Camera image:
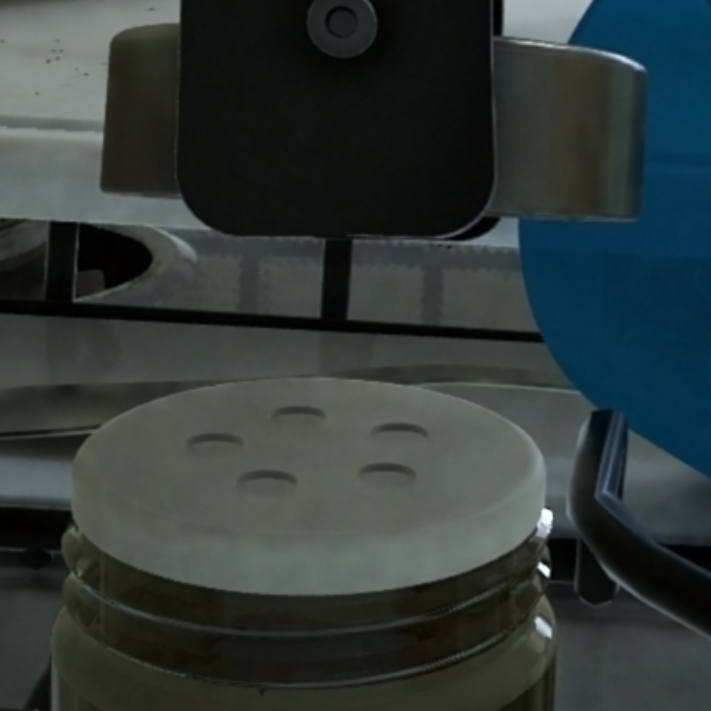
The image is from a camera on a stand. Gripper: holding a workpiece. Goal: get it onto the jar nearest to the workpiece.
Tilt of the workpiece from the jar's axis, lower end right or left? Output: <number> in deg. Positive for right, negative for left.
-2
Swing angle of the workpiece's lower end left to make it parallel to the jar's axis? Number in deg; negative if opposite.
-2
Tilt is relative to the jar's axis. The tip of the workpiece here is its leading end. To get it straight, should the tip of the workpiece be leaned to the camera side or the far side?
Lean it 15° to the far side.
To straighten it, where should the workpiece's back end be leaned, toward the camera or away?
It should be leaned toward the camera.
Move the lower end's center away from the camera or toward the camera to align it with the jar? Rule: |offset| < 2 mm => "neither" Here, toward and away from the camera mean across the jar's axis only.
neither
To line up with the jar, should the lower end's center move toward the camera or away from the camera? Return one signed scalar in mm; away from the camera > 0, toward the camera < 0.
-1.5
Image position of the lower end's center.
[373, 208]
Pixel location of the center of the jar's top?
[312, 448]
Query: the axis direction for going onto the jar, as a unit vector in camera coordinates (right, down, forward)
[-0.05, 0.98, 0.18]
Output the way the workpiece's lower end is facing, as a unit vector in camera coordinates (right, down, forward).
[-0.05, 1.00, -0.08]
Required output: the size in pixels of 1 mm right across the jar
12.0
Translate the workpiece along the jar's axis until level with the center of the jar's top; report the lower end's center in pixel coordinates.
[366, 442]
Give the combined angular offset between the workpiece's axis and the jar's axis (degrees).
15
